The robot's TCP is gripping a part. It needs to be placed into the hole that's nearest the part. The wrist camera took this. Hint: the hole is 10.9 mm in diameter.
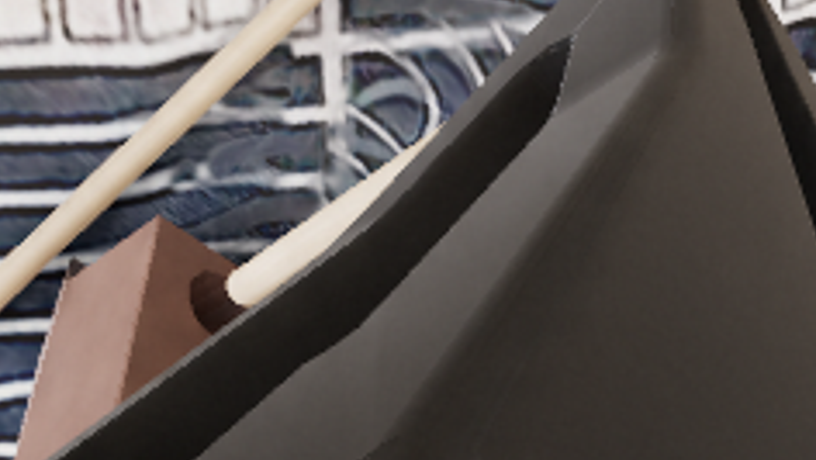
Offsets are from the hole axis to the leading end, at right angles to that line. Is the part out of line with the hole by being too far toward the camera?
Yes
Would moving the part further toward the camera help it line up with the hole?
No
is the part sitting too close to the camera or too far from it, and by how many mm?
too close to the camera, 3.9 mm
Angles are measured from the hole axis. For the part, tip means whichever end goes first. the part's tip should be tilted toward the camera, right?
yes
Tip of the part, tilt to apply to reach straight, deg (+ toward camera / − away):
16°
